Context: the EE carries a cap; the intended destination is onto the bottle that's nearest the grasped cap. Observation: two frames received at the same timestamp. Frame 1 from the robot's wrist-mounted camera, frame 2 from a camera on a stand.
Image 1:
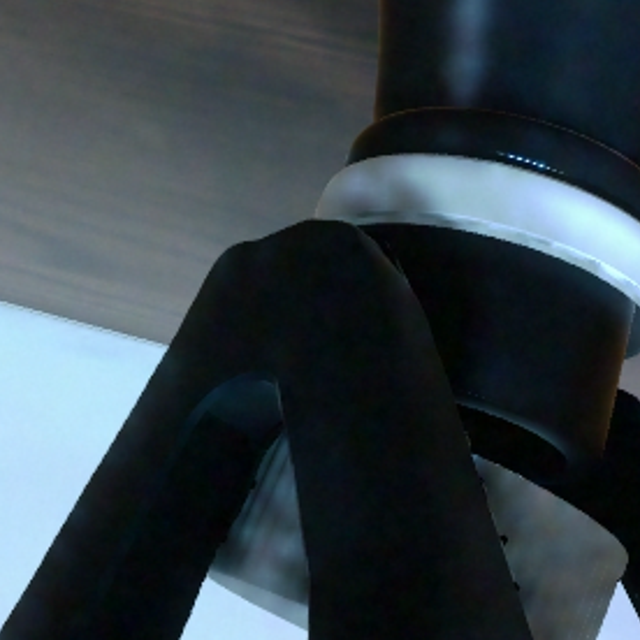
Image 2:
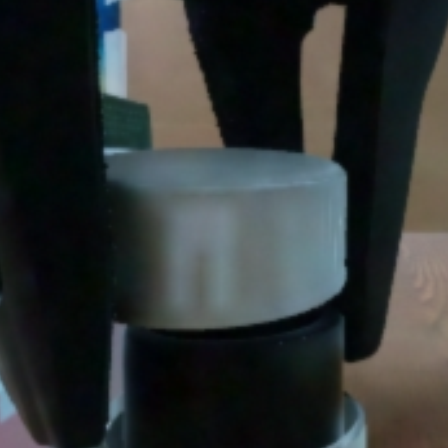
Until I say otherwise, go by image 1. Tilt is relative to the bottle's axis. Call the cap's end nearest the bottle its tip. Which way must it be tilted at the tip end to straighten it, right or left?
left
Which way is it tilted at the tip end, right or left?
right
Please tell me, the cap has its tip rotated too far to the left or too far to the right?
Too far to the right.
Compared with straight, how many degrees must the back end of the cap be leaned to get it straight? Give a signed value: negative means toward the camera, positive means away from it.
-2°
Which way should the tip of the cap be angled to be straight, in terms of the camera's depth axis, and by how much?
Away from the camera, 2°
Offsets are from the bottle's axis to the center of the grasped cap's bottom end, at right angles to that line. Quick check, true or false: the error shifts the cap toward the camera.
True
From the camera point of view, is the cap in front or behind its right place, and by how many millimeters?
In front, 2.7 mm
